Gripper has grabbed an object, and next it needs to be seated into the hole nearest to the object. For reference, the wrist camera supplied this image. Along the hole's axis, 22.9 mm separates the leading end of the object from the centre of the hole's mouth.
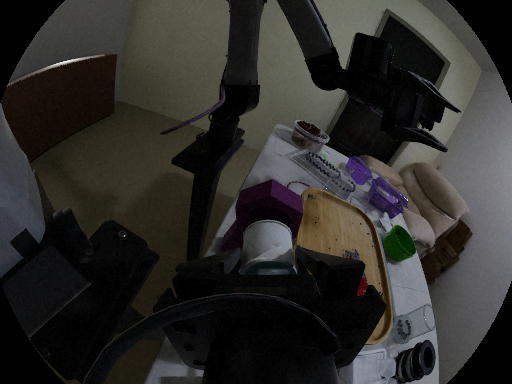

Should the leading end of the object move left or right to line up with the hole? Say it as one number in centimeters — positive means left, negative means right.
0.14
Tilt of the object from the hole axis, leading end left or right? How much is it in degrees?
5 degrees left
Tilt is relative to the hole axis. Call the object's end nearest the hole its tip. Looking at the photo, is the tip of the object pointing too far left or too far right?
It's pointing too far left.
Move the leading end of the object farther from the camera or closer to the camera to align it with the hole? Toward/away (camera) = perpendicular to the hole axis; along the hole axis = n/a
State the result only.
farther
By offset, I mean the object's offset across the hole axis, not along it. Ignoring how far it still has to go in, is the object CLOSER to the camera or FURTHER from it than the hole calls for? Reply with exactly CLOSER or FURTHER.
CLOSER
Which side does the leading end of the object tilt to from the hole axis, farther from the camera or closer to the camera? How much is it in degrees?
6 degrees farther
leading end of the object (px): x=267, y=237
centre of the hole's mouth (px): x=267, y=223
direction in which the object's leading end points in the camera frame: [0.04, -0.55, 0.83]
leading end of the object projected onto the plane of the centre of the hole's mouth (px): x=269, y=220
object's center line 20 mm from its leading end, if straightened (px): x=265, y=254
